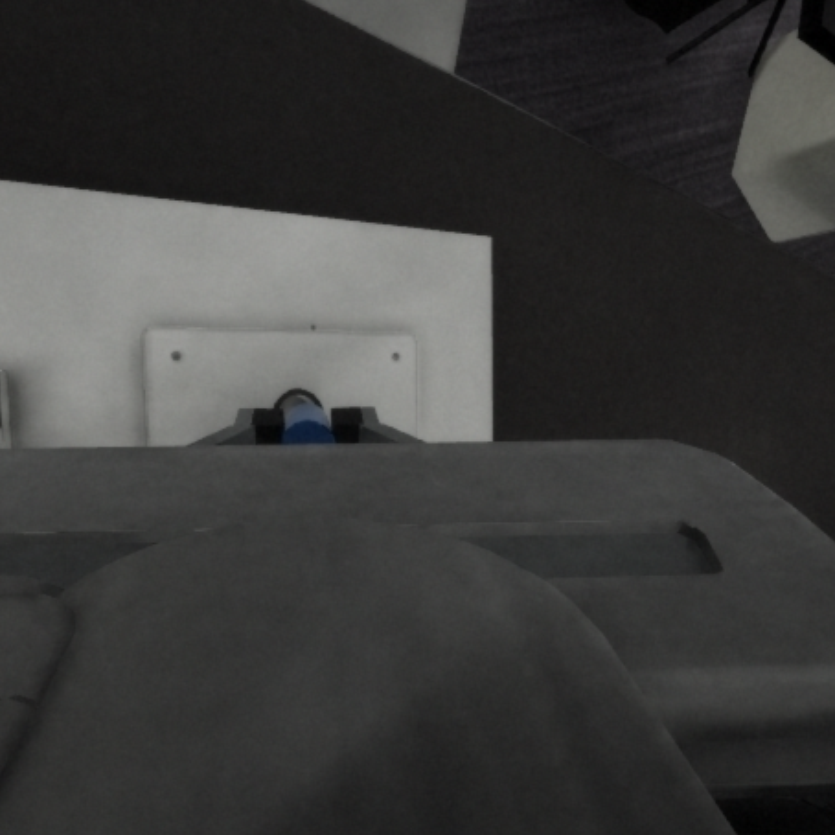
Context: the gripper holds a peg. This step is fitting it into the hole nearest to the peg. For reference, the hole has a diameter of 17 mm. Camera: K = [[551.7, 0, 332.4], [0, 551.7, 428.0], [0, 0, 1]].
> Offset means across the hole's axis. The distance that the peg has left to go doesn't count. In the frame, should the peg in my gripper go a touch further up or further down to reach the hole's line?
up
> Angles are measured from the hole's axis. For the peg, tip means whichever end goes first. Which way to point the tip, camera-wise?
Toward the camera.
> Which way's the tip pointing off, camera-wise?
Away from the camera.
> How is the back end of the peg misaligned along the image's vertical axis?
Tilted down
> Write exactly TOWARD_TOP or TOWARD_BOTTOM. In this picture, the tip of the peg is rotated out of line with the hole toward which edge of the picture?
TOWARD_TOP
